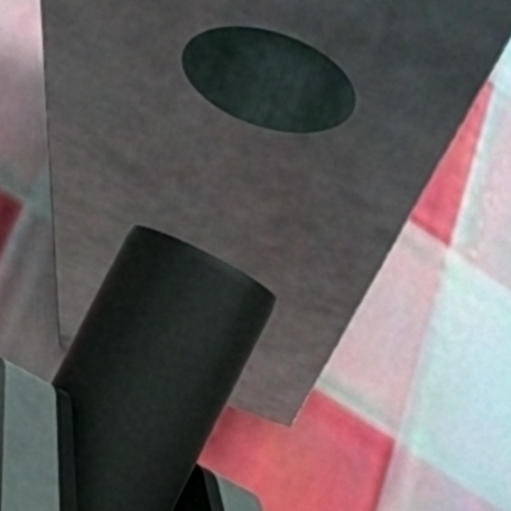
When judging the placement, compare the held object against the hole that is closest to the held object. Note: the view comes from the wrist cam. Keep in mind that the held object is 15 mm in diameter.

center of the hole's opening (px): [267, 82]
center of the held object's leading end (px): [203, 263]
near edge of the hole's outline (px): [283, 34]
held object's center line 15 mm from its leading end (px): [127, 413]
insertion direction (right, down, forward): [0.34, -0.83, 0.44]
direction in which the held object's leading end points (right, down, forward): [0.46, -0.87, 0.18]
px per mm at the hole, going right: 11.4
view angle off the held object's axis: 82°
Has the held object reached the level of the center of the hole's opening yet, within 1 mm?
no
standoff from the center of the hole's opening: 14.1 mm
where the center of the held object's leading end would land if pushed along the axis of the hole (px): [248, 135]
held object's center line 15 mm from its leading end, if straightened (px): [150, 416]
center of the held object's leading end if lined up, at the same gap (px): [219, 218]
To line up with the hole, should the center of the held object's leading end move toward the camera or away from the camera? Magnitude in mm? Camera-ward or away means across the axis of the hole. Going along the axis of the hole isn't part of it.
10.3 mm toward
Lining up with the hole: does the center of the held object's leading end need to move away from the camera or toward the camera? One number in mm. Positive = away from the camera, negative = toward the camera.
-10.3
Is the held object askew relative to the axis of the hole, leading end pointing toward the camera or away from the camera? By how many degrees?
15° toward
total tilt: 17°
